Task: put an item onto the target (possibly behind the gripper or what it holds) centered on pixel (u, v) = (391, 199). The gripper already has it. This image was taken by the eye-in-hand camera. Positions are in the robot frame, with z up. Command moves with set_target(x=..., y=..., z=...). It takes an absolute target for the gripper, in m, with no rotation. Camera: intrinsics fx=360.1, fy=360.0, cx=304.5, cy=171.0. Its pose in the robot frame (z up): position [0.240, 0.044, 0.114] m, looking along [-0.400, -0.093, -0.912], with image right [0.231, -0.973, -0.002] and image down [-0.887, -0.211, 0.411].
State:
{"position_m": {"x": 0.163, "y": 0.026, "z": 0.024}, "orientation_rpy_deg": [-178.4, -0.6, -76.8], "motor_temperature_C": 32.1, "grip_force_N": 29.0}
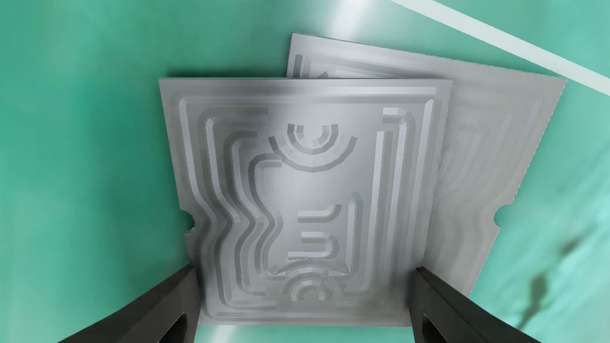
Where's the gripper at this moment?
{"x": 0.163, "y": 0.026, "z": 0.024}
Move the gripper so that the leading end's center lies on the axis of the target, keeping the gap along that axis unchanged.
set_target(x=0.174, y=0.003, z=0.024)
